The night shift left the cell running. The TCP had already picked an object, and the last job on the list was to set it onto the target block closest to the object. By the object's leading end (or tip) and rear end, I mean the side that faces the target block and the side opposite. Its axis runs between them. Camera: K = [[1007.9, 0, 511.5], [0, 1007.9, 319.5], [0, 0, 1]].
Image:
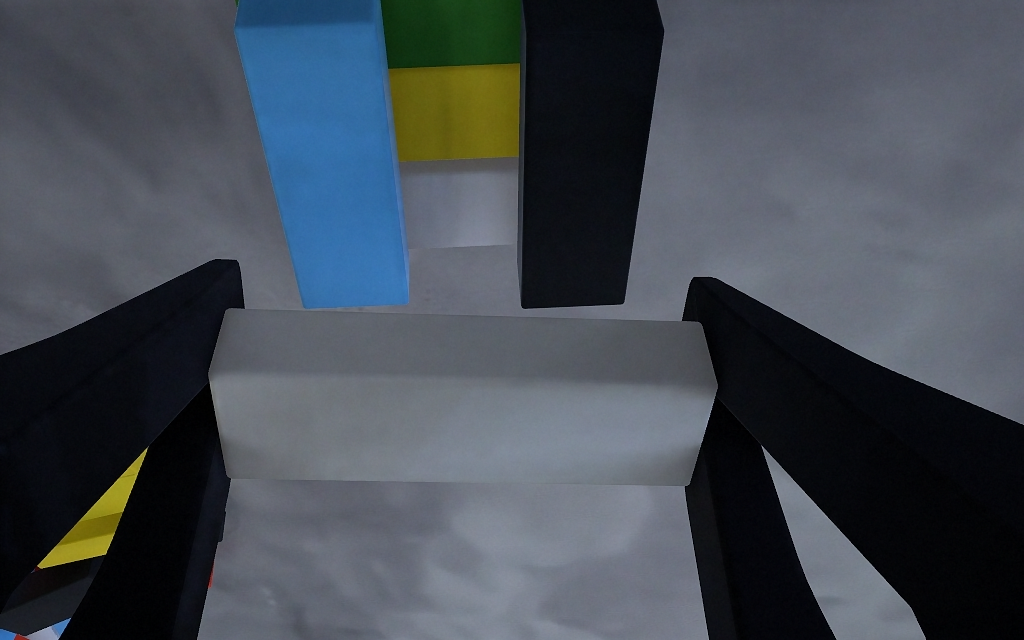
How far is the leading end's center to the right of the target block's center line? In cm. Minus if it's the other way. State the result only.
-0.03
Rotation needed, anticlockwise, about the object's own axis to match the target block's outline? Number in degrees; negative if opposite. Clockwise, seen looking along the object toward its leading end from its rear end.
4
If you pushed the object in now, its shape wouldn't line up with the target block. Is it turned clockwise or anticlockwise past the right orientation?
It's turned clockwise past it.
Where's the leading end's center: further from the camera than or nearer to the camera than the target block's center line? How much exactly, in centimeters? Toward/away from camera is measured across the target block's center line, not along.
0.03 cm further
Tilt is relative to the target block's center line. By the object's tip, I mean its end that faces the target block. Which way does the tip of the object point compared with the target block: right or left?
Right
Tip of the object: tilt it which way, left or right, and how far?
2° to the left
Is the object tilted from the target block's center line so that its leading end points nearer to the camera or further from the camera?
Further
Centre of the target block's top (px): [456, 116]
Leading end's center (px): [464, 367]
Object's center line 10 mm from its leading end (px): [464, 433]
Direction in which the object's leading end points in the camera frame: [-0.03, -0.66, 0.75]
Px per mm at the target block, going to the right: 7.3
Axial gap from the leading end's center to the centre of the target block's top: 4.23 cm
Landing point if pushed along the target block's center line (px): [454, 118]
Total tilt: 10 deg
